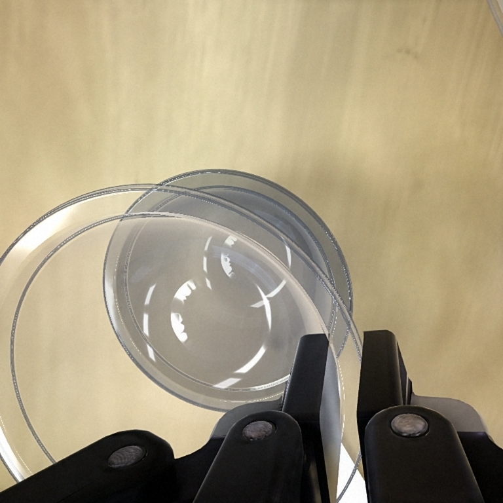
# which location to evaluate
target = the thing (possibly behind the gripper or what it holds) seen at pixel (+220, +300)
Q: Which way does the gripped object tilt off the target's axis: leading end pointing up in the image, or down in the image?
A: Down
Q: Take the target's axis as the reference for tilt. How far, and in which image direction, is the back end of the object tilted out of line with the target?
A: 2° to the right
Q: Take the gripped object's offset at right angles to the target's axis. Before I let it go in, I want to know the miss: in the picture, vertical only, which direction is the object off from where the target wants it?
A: Up
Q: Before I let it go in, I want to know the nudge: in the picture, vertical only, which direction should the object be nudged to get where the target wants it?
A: Down
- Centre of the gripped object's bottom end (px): [214, 317]
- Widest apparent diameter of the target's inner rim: 228 px
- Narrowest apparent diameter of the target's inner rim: 204 px
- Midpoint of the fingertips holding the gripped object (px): [345, 371]
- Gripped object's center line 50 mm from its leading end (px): [160, 388]
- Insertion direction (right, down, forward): [0.22, -0.28, 0.93]
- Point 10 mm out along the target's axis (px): [212, 310]
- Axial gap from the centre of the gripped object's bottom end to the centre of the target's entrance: 21.4 mm
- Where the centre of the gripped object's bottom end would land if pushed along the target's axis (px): [231, 295]
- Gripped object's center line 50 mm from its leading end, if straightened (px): [154, 400]
